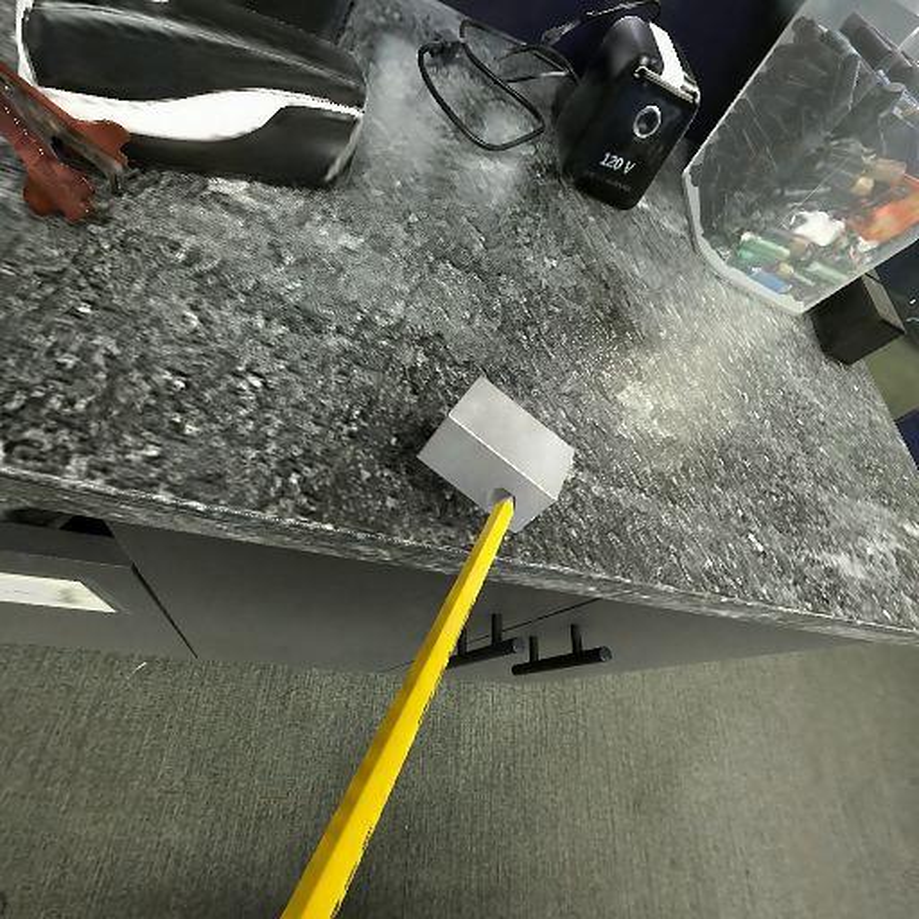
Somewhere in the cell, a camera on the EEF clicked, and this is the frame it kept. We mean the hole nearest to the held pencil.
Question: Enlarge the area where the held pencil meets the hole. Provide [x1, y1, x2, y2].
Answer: [420, 410, 600, 590]
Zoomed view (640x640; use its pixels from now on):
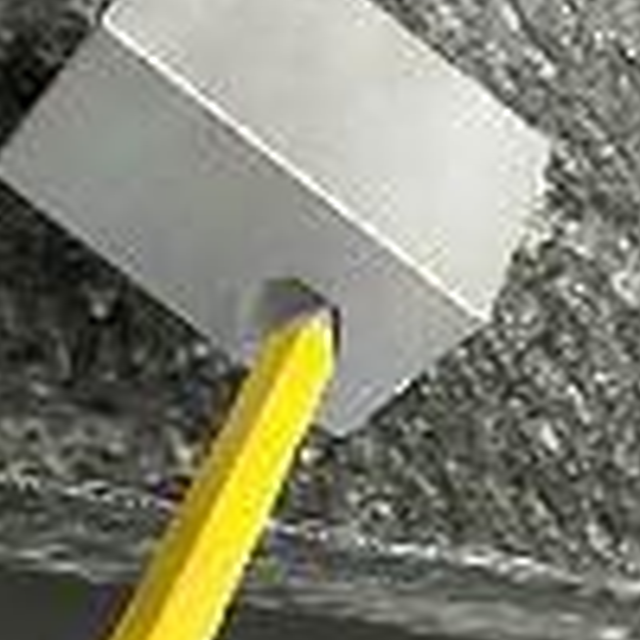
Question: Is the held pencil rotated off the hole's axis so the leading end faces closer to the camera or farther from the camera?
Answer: farther
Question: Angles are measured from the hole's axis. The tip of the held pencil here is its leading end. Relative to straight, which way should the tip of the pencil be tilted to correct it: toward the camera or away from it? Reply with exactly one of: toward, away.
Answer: toward
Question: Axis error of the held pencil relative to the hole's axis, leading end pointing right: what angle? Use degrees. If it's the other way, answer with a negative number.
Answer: 0
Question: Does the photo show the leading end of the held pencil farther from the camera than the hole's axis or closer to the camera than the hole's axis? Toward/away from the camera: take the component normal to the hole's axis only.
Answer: closer
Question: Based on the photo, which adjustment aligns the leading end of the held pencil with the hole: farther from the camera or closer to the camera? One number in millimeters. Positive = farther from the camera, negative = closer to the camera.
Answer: 6.4
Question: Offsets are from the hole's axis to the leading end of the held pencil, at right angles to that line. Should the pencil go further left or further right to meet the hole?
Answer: left
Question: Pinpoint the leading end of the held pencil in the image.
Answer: (323, 306)
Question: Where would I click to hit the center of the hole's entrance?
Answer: (288, 321)
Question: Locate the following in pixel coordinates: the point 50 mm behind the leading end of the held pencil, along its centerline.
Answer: (191, 579)
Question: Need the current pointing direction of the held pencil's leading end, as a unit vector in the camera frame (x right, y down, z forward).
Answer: [0.32, -0.41, 0.85]
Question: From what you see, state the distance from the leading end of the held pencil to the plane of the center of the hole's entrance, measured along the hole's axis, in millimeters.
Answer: 2.0 mm
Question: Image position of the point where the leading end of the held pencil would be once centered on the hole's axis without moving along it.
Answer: (283, 332)
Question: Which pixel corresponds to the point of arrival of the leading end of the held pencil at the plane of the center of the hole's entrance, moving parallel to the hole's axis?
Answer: (328, 295)
